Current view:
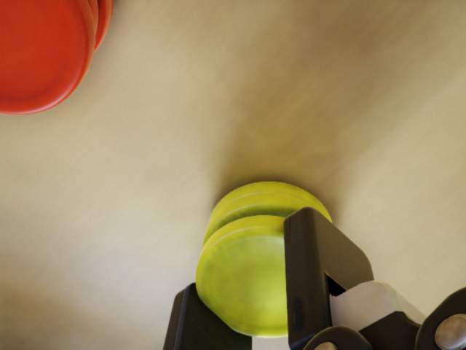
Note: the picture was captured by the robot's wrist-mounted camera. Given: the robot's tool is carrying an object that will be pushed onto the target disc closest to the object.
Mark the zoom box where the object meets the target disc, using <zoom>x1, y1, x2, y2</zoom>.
<zoom>150, 130, 370, 350</zoom>
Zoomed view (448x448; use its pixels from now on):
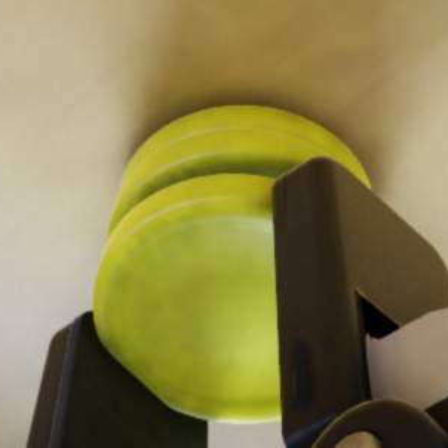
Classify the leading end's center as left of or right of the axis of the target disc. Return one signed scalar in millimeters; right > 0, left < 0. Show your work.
Leading end at (237, 288), target disc at (240, 264)
Gap along the axis ≈ 3.7 mm
Pushed straight on, it lands at (238, 266)
Its miss has a component of 2.3 px left
Scale that way ≈ 8.62 px/mm
Offset = 2.3 / 8.62 = 0.3 mm
=> -0.3
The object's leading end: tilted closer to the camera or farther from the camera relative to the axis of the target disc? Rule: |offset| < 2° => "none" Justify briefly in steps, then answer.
Leading end at (237, 288)
10 mm back along its center line: (233, 347)
If it were straight, that would be at (234, 353)
The difference has a component of 5.5 px closer to the camera
At about 6.72 px/mm, that's 5.5 / 6.72 = 0.8 mm
Its rear end leans asin(0.8 / 10) = 5° that way, so its leading end points farther from the camera
=> Farther
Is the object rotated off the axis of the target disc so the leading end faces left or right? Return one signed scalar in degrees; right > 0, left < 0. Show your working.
Leading end at (237, 288)
10 mm back along its center line: (233, 347)
If it were straight, that would be at (234, 353)
The difference has a component of 0.6 px left
At about 9.47 px/mm, that's 0.6 / 9.47 = 0.1 mm
Its rear end leans asin(0.1 / 10) = 1° that way, so its leading end points right
=> 1
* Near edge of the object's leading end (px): (242, 169)
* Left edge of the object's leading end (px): (98, 279)
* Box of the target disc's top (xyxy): [106, 153, 379, 360]
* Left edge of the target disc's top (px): (104, 256)
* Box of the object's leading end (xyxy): [98, 170, 378, 392]
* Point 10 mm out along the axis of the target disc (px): (237, 326)
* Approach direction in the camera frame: [0.09, -0.54, 0.83]
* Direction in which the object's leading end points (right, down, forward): [0.09, -0.47, 0.88]
